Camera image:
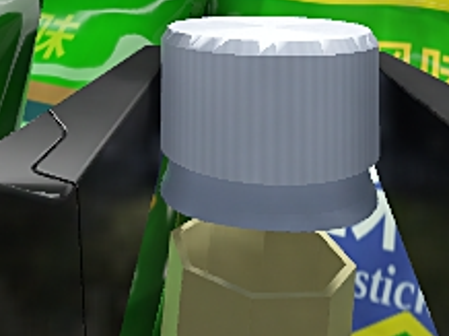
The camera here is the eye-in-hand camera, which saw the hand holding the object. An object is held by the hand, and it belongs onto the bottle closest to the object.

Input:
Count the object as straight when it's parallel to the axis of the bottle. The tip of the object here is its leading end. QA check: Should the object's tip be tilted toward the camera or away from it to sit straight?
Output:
The tip should be tilted 2° toward the camera.

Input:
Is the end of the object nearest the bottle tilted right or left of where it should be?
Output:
right
